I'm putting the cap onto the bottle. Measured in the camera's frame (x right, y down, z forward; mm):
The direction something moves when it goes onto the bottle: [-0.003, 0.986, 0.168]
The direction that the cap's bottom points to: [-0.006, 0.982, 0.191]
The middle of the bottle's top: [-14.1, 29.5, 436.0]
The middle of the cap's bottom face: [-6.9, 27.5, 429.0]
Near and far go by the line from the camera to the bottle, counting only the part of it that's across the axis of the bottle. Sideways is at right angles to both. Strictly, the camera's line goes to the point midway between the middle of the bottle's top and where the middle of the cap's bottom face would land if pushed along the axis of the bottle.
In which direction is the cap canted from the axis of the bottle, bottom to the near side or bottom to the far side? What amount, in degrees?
1 degree to the far side
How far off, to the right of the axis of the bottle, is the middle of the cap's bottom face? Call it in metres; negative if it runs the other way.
0.0070
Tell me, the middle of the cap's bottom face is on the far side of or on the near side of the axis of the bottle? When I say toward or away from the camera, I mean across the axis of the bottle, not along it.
near side
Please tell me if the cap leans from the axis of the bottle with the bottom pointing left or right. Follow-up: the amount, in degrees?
0 degrees
